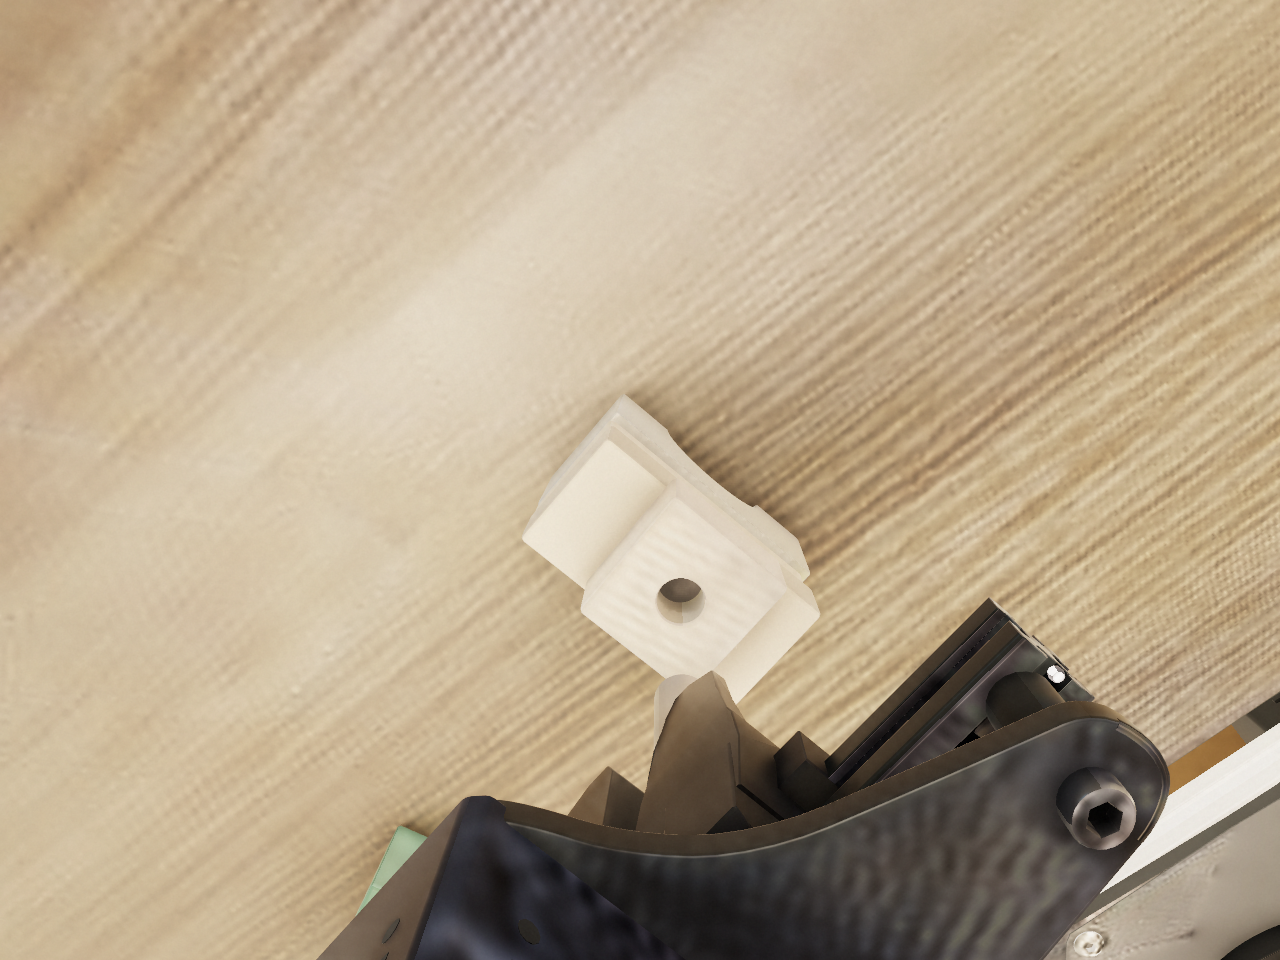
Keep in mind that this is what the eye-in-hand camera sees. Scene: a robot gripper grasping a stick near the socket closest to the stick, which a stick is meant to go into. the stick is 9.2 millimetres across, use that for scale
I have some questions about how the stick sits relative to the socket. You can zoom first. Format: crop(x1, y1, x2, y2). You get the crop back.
crop(550, 540, 790, 780)
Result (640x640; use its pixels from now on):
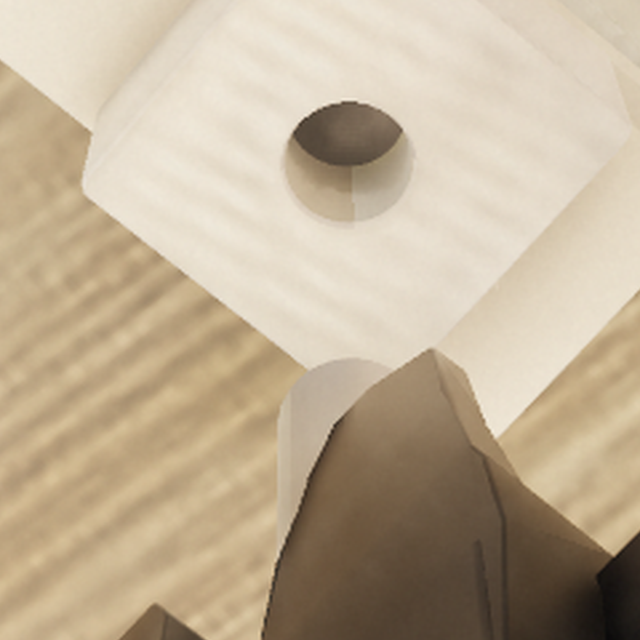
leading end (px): (351, 423)
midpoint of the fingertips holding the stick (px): (375, 634)
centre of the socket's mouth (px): (348, 166)

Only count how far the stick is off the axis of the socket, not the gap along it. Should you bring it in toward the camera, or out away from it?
In toward the camera

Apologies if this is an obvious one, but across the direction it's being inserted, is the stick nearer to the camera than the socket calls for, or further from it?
further
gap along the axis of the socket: 33.1 mm
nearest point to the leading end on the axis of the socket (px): (353, 354)
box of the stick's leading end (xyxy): [278, 355, 424, 490]
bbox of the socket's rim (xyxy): [283, 104, 414, 227]
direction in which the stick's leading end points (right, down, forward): [0.02, -0.24, 0.97]
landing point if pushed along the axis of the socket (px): (347, 225)

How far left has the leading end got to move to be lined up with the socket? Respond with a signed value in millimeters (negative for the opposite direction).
-0.2
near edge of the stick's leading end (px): (349, 355)
